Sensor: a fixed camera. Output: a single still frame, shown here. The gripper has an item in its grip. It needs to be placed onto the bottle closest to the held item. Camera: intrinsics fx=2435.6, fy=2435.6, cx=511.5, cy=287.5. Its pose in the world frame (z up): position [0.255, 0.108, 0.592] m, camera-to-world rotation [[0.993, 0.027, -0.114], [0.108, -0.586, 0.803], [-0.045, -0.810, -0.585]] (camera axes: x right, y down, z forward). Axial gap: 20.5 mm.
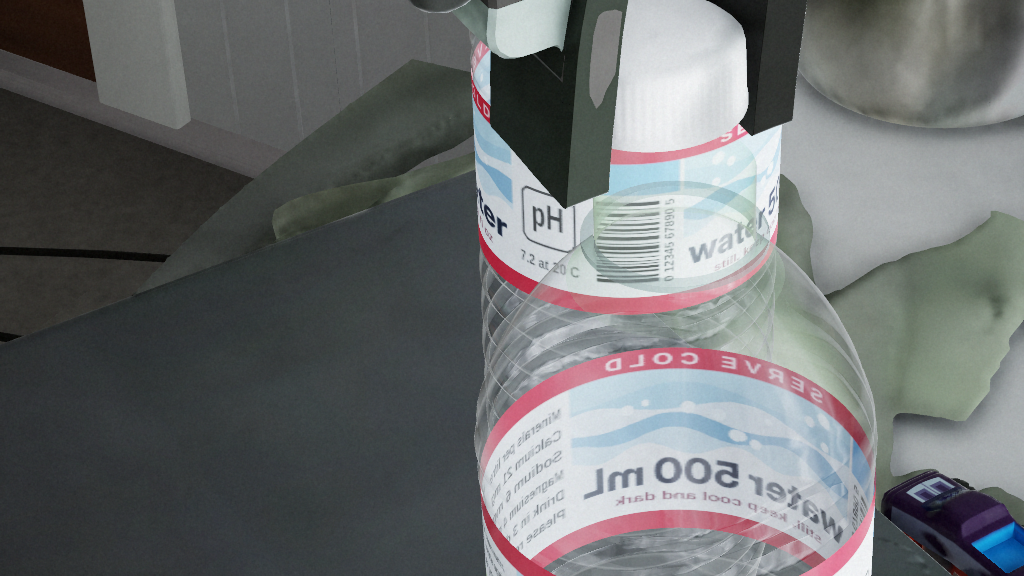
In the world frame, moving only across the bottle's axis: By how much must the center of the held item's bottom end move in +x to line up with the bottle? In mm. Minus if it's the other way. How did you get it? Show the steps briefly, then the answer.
Move right ≈ 3.0 mm, along [1.00, 0.06, 0.00]
Move away from the camera ≈ -2.5 mm, along [-0.06, 1.00, 0.00]
x: 3.0 × 1.0 + -2.5 × -0.06 = 3.2 mm
=> 3.2
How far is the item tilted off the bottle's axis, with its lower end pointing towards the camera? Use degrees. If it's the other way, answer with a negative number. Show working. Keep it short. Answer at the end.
Lower end at (652, 102)
10 mm back along its center line: (651, 41)
If it were straight, that would be at (652, 42)
The difference has a component of 0.9 px away from the camera
At about 3.58 px/mm, that's 0.9 / 3.58 = 0.3 mm
Its back end leans asin(0.3 / 10) = 2° that way, so its lower end points towards the camera
=> 2
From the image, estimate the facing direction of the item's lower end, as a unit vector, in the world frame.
[0.02, -0.02, -1.00]
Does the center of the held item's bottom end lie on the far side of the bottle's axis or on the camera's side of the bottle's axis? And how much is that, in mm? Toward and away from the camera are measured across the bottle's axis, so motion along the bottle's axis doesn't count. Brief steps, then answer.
Lower end at (652, 102), bottle at (674, 230)
Gap along the axis ≈ 20.5 mm
Pushed straight on, it lands at (654, 221)
Its miss has a component of 9.6 px away from the camera
Scale that way ≈ 3.83 px/mm
Offset = 9.6 / 3.83 = 2.5 mm
=> 2.5 mm to the far side
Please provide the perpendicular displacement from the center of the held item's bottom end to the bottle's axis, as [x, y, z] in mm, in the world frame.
[3.1, -2.3, 0.0]
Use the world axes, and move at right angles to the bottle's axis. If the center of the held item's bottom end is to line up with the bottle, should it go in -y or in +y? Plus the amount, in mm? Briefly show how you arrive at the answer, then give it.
Move right ≈ 3.0 mm, along [1.00, 0.06, 0.00]
Move away from the camera ≈ -2.5 mm, along [-0.06, 1.00, 0.00]
y: 3.0 × 0.06 + -2.5 × 1.0 = -2.3 mm
=> 2.3 mm -y
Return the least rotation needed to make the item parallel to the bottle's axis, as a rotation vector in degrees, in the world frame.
[1, 1, 0]
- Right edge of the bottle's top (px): (770, 229)
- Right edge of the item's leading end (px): (748, 100)
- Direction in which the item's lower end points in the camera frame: [0.06, 0.82, 0.56]
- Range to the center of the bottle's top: 36.0 cm
